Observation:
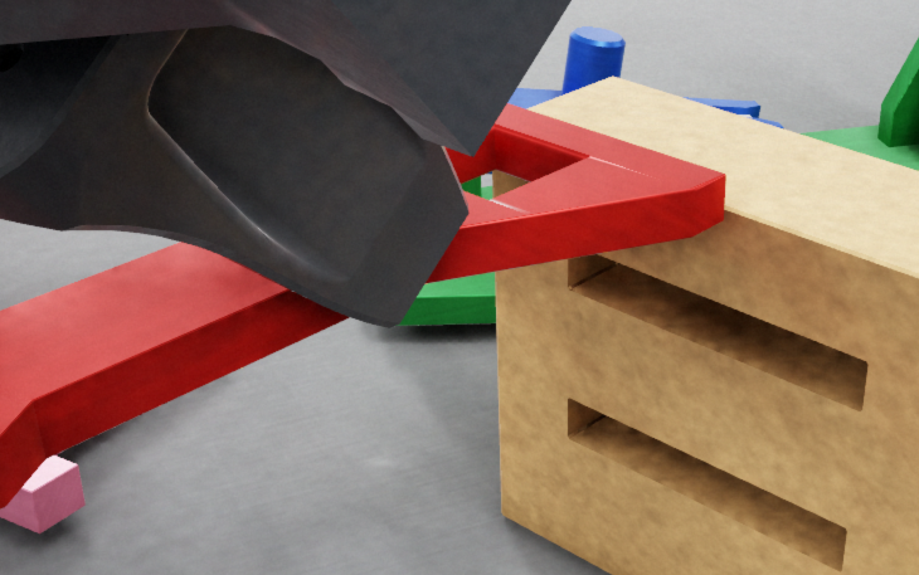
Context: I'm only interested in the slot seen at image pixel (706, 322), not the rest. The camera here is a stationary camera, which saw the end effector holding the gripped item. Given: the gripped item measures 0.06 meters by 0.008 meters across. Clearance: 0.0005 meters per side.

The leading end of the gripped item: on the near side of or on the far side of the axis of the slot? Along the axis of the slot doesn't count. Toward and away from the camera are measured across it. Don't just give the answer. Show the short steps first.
Leading end at (577, 148), slot at (706, 322)
Gap along the axis ≈ 3.4 mm
Pushed straight in, it lands at (591, 142)
Its miss has a component of 22.9 px to the far side
Scale that way ≈ 4.32 px/mm
Offset = 22.9 / 4.32 = 5.3 mm
So: far side

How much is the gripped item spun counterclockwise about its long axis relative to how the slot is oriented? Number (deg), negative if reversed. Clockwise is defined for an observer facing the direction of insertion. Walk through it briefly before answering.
Across its leading end, its midline runs from (577, 171) to (577, 124)
Matched to the slot, that would run from (577, 170) to (578, 124)
So it's rolled about 1° counterclockwise
So: 1

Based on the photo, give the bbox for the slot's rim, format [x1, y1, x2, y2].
[567, 242, 868, 412]

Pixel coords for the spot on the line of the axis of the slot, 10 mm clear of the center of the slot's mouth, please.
(668, 345)

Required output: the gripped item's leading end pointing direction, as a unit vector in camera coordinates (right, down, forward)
[0.63, -0.39, 0.67]
